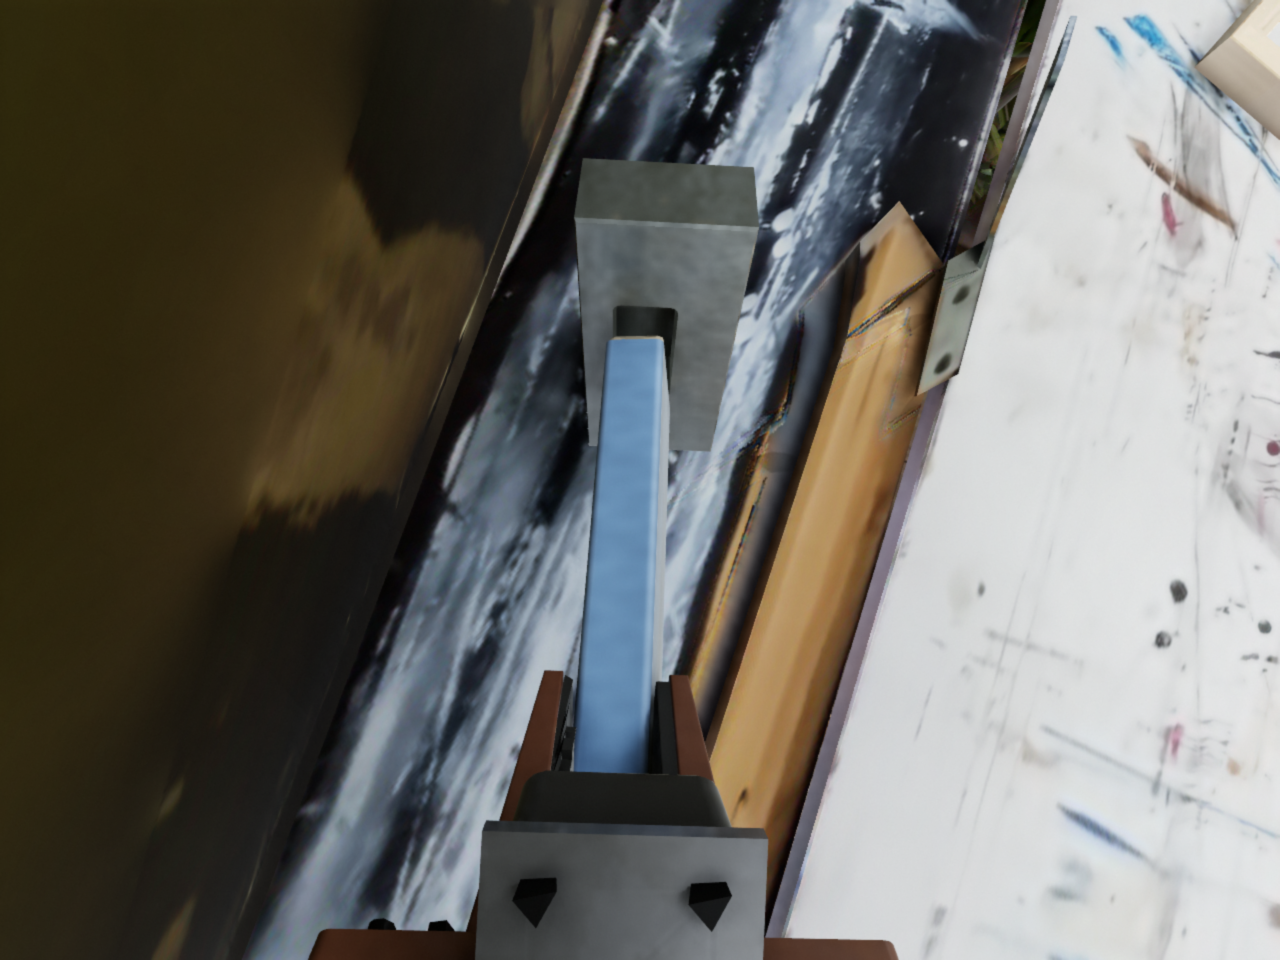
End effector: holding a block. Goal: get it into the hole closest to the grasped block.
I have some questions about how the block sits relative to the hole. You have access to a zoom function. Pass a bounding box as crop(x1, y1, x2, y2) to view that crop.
crop(300, 280, 920, 900)
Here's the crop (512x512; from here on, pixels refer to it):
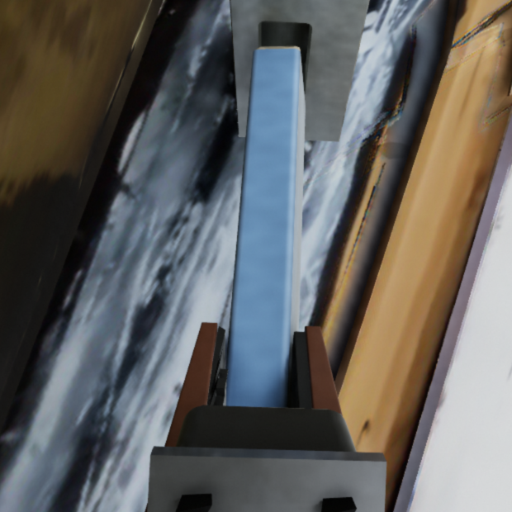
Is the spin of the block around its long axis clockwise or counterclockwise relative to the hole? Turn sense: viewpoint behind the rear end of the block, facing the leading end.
Counterclockwise
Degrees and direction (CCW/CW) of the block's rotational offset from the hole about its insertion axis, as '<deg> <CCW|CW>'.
7 CCW
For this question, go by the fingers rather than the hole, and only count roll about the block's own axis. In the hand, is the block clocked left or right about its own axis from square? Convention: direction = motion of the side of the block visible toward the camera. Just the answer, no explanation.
Left
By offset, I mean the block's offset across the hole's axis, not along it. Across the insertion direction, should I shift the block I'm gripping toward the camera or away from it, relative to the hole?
I should shift it toward the camera.
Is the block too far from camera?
Yes
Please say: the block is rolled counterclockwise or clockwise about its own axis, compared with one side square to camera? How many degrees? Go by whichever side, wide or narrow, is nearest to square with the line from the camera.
Counterclockwise, 7°
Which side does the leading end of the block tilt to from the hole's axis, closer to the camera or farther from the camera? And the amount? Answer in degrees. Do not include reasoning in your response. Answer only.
Closer, 5°
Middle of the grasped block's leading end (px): (281, 70)
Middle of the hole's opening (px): (283, 62)
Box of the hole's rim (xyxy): [258, 20, 312, 97]
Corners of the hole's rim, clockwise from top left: (258, 20), (312, 23), (304, 97), (258, 95)
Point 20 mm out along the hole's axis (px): (281, 104)
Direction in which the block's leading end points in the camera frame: [0.05, -0.89, 0.45]
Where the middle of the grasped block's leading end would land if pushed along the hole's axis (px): (281, 66)
